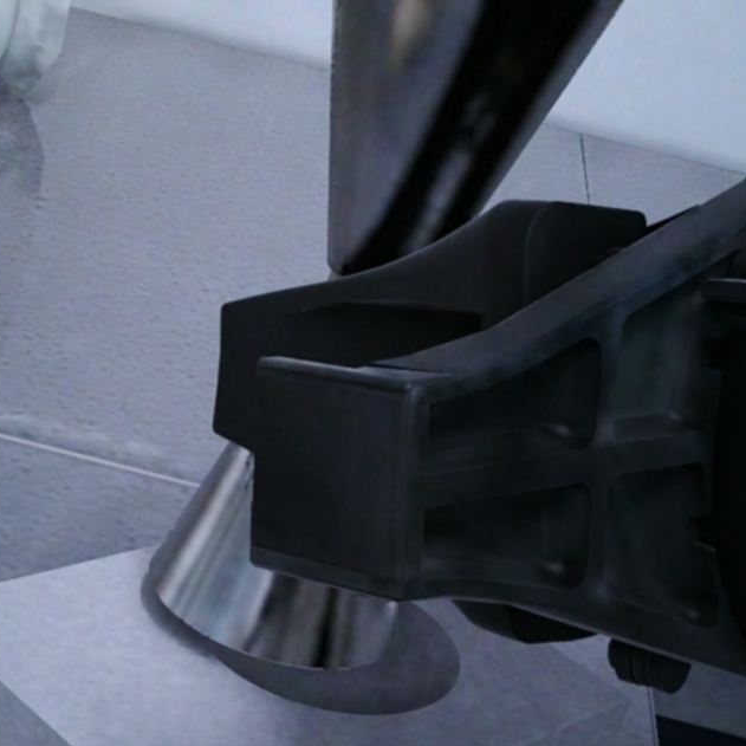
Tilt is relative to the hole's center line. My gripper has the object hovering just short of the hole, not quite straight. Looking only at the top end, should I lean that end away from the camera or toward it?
Toward the camera.

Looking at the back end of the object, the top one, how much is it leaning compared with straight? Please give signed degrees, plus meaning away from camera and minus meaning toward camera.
+3°

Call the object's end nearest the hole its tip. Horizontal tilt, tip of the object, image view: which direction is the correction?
Right

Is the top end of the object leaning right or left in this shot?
Right.

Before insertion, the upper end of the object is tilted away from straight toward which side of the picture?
Right

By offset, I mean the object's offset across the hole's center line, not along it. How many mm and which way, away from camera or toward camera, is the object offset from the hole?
1.2 mm away from the camera.

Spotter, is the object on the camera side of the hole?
No

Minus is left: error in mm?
-9.8 mm

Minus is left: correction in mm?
9.8 mm

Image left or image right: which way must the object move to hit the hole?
Image right
